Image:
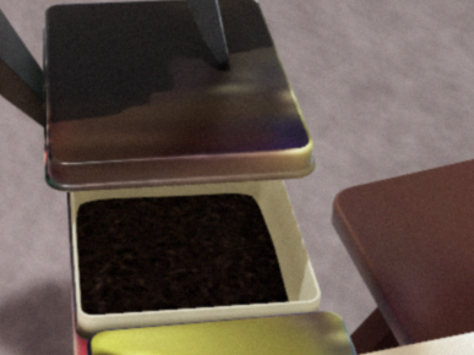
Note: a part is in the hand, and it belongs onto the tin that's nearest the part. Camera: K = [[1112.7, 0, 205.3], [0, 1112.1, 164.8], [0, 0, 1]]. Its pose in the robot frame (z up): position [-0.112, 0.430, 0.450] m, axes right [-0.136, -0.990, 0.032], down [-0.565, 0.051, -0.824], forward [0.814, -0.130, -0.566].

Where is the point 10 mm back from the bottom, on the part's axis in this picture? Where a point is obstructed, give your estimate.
(166, 71)
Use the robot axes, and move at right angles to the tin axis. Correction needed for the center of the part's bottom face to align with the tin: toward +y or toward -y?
-y
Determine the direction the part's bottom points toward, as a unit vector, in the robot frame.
[-0.01, -0.01, -1.00]
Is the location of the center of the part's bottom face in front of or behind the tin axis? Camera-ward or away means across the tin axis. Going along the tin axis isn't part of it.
behind
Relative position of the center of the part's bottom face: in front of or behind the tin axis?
behind
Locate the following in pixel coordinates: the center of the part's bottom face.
(166, 94)
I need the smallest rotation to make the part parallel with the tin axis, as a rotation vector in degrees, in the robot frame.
[1, -1, 0]
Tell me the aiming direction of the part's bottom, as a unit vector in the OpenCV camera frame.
[-0.02, 0.83, 0.56]
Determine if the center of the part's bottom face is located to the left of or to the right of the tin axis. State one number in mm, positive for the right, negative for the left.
-7.4
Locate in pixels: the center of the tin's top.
(182, 209)
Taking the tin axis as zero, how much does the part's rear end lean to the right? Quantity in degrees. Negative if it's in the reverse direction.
-1
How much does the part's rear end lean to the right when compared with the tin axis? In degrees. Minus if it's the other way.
-1
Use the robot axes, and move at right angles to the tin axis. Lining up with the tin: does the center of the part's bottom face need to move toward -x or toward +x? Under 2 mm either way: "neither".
-x
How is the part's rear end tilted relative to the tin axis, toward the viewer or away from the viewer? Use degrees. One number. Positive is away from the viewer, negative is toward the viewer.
1
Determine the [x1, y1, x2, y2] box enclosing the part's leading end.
[42, 16, 320, 195]
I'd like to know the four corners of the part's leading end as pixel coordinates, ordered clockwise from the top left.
(42, 25), (258, 16), (320, 179), (45, 195)
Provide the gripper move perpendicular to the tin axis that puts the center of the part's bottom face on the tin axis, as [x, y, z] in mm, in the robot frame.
[-11.0, -6.1, 0.0]
